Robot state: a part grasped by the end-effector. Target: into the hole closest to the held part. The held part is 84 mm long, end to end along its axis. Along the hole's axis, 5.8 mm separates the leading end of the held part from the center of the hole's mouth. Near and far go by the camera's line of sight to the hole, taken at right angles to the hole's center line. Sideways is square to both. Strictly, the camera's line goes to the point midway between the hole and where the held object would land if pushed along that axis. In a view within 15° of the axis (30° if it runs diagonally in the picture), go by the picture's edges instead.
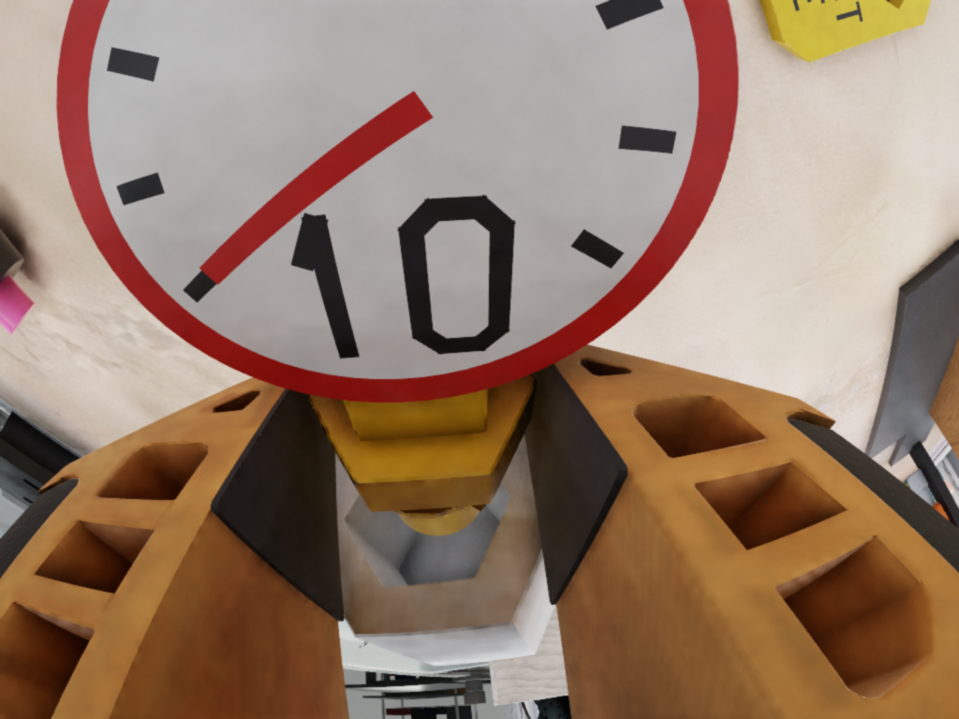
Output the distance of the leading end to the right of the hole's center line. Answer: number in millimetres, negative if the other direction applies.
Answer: 3.3
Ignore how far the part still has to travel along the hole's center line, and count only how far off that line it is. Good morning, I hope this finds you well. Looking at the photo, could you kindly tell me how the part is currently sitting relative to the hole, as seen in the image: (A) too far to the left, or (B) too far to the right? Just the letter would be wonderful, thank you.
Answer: B
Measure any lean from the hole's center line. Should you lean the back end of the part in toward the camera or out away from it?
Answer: away
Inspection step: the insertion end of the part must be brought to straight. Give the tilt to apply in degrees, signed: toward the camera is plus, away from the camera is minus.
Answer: 6°
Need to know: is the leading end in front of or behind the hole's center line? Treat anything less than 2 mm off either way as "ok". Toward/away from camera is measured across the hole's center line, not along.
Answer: in front
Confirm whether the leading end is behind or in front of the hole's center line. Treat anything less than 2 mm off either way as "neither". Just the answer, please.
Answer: in front
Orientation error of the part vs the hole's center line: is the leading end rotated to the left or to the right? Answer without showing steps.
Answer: left
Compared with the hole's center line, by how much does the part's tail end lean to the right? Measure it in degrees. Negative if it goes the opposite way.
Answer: 8
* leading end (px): [439, 499]
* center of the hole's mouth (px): [424, 509]
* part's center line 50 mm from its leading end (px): [398, 225]
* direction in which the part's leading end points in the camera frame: [0.00, 0.70, 0.71]
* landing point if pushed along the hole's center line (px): [447, 513]
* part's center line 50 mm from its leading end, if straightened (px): [305, 237]
